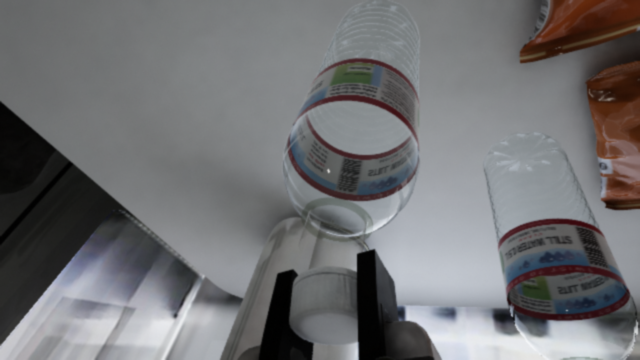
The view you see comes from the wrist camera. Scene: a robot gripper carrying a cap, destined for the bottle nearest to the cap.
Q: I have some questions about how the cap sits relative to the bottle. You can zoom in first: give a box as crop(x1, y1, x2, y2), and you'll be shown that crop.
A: crop(260, 140, 480, 360)
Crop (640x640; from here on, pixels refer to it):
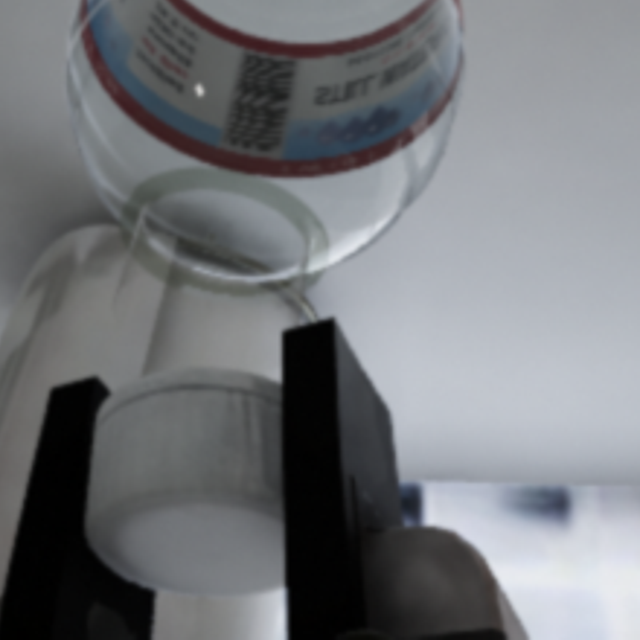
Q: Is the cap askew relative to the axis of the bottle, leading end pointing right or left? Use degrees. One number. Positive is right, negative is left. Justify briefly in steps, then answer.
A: Leading end at [208, 433]
10 mm back along its center line: [206, 510]
If it were straight, that would be at [193, 511]
The difference has a component of 12.2 px right
At about 8.53 px/mm, that's 12.2 / 8.53 = 1.4 mm
Its tail end leans asin(1.4 / 10) = 8° that way, so its leading end points left
Answer: -8
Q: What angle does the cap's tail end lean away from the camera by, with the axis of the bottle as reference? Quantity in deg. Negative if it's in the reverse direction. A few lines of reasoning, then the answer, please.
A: Leading end at [208, 433]
10 mm back along its center line: [206, 510]
If it were straight, that would be at [193, 511]
The difference has a component of 3.4 px closer to the camera
At about 3.27 px/mm, that's 3.4 / 3.27 = 1.0 mm
Its tail end leans asin(1.0 / 10) = 6° that way, so its leading end points farther from the camera
Answer: -6
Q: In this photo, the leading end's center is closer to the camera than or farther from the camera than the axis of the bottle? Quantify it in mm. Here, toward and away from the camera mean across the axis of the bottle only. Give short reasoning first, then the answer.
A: Leading end at [208, 433], bottle at [221, 245]
Gap along the axis ≈ 25.0 mm
Pushed straight on, it lands at [241, 270]
Its miss has a component of 19.7 px farther from the camera
Scale that way ≈ 4.1 px/mm
Offset = 19.7 / 4.1 = 4.8 mm
Answer: 4.8 mm farther
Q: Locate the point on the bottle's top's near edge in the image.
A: [234, 178]
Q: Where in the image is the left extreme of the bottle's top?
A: [118, 223]
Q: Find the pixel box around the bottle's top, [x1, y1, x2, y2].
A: [119, 176, 328, 305]
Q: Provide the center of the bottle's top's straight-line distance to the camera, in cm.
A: 13.5 cm
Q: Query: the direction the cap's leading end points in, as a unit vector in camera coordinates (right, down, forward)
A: [0.06, -0.66, 0.75]
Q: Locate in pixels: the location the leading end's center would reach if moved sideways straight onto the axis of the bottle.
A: [185, 409]
